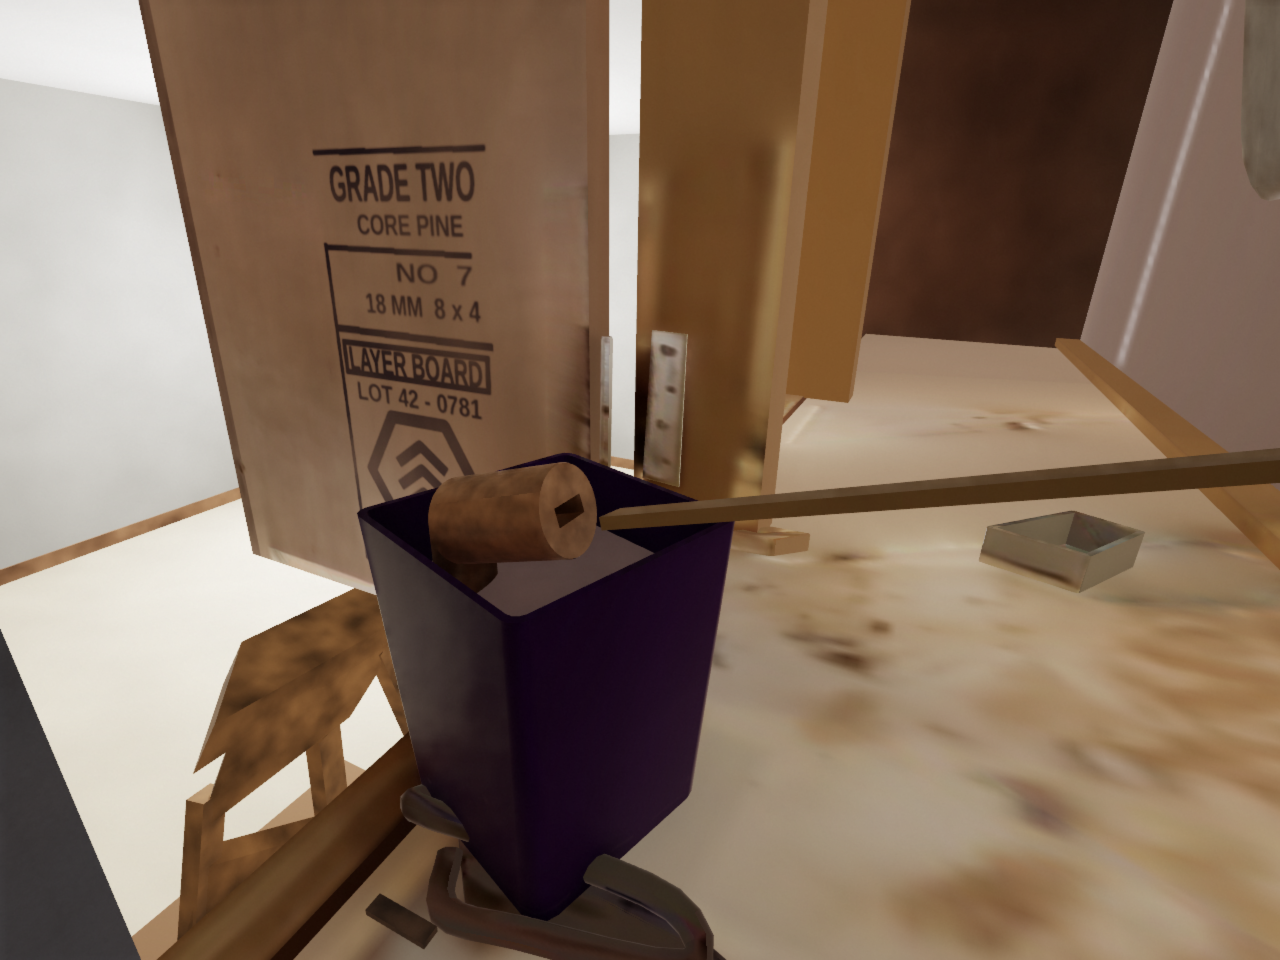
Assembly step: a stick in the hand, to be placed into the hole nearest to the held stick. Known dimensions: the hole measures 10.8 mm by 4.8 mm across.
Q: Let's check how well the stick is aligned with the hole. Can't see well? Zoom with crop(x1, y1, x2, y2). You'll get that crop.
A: crop(510, 390, 760, 640)
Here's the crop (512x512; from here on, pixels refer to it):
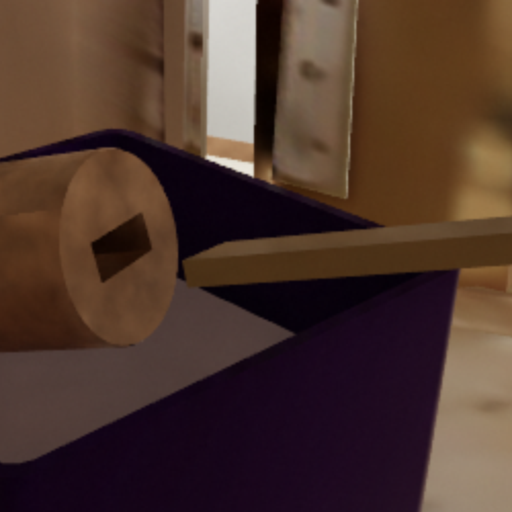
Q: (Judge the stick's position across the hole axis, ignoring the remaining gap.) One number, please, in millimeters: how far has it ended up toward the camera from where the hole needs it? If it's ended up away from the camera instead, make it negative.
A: +1.0 mm
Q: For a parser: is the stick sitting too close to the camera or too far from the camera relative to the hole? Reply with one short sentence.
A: It is too close to the camera.
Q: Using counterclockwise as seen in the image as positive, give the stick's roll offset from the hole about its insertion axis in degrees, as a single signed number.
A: -8
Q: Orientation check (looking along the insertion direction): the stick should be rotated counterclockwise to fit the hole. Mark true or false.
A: True
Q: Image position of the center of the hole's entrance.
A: x=122, y=246
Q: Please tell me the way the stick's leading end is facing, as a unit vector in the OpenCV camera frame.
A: [-0.85, 0.10, 0.51]
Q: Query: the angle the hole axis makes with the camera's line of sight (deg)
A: 54°
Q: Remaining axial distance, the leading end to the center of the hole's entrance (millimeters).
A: 12.0 mm
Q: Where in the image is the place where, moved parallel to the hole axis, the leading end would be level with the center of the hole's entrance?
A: x=119, y=271
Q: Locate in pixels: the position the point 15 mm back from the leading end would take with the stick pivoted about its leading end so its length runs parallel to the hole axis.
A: x=329, y=254
